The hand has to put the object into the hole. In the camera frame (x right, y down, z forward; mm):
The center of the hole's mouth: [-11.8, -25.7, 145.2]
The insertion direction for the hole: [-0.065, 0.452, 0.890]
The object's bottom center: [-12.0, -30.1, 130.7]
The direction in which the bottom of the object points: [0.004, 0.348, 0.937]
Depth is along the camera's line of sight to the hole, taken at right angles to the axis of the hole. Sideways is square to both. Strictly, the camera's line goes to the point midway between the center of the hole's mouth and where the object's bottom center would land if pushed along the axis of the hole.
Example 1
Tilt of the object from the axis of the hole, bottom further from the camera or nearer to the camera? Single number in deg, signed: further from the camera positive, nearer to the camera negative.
+6
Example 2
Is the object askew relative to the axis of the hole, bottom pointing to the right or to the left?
right
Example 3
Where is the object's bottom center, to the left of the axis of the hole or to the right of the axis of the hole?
left
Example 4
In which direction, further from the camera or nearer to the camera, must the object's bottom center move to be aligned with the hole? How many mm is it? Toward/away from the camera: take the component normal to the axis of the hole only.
further, 2.5 mm
